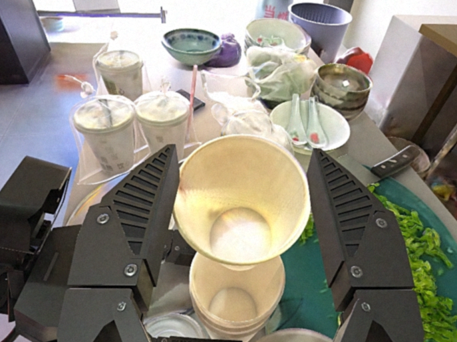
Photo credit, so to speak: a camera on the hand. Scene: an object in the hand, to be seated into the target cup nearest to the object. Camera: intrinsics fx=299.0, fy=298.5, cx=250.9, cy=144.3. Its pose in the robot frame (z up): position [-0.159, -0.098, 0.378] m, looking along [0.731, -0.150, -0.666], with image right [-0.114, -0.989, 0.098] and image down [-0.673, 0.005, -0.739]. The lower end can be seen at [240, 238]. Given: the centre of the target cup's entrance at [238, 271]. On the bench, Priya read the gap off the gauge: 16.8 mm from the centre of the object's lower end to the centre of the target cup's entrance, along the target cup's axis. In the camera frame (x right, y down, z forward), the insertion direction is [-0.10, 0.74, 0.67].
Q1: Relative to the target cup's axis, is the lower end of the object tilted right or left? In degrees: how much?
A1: Right, 2°
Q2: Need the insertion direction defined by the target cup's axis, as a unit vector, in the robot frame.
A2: [0.00, 0.00, -1.00]
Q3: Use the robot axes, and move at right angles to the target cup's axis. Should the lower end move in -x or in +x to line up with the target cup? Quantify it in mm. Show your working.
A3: Move right ≈ 2.1 mm, along [-0.22, -0.98, 0.00]
Move away from the camera ≈ -21.2 mm, along [0.98, -0.22, 0.00]
x: 2.1 × -0.22 + -21.2 × 0.98 = -21.2 mm
Final answer: -x, 21.2 mm
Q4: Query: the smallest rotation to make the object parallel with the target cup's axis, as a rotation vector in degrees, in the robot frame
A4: [5, 15, 0]
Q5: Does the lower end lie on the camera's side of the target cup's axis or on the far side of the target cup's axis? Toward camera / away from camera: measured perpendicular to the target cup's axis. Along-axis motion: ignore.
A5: Far side
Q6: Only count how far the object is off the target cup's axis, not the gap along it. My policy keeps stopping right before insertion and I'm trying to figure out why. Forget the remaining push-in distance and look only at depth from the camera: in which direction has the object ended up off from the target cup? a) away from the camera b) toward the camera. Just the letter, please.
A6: a
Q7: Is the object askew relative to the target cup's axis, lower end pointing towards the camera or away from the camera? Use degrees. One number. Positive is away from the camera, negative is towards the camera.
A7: +16
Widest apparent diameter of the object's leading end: 62 px
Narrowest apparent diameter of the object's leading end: 61 px
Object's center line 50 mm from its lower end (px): [240, 219]
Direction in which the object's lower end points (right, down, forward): [-0.04, 0.53, 0.85]
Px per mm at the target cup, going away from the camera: 1.2
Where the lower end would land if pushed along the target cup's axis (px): [238, 248]
